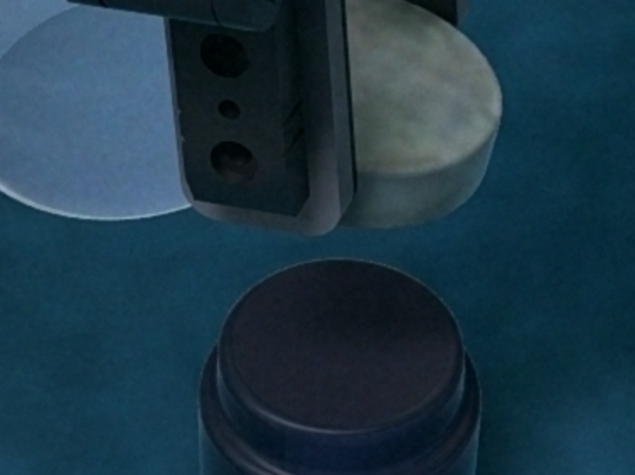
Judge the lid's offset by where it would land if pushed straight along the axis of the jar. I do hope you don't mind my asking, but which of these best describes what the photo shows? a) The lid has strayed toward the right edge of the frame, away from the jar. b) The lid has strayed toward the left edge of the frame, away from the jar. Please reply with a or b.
b
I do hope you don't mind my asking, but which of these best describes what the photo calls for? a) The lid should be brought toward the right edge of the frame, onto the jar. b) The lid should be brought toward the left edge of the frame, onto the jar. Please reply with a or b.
a
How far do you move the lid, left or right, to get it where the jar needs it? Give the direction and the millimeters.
0.8 mm right
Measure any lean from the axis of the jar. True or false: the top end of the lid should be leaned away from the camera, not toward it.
False
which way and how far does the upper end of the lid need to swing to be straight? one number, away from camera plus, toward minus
-6°
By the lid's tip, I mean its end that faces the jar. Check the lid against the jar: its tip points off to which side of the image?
Left
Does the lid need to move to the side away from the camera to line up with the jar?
No
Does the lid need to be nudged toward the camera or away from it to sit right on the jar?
Toward it
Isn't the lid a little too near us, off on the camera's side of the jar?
No
